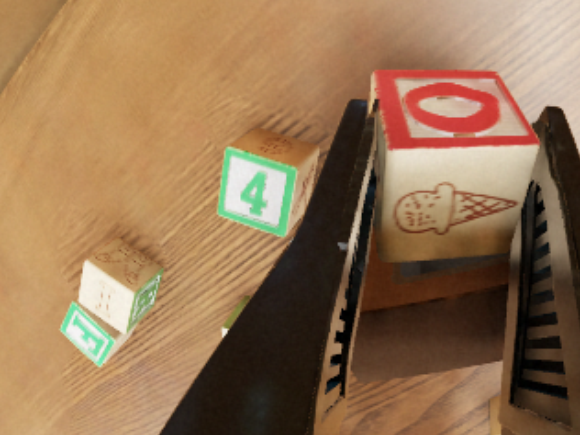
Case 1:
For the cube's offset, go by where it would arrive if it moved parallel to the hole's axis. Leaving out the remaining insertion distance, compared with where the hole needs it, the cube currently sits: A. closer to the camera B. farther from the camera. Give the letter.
A

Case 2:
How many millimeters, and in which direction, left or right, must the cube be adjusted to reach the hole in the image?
6.8 mm, right

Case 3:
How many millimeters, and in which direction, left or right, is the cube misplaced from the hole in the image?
6.8 mm, left

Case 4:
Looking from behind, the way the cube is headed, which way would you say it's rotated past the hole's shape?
Counterclockwise.

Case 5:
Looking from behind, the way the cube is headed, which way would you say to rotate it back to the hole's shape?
Clockwise.

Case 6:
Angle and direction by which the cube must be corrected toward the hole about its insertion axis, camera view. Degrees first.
10° clockwise

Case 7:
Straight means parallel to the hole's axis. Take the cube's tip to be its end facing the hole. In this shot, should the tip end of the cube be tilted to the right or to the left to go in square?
It should be tilted to the right.

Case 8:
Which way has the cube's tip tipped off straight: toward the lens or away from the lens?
Away from the lens, by 10°.

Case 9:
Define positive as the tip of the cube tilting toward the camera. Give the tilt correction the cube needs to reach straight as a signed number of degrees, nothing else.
10

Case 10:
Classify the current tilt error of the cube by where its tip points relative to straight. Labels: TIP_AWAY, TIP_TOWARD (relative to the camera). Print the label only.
TIP_AWAY

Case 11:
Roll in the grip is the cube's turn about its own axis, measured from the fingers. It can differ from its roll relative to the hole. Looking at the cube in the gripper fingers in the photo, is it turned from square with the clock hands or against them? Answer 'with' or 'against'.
against

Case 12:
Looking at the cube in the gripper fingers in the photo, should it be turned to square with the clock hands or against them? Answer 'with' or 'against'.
with

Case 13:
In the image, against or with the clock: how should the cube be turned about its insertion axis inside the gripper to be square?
with the clock
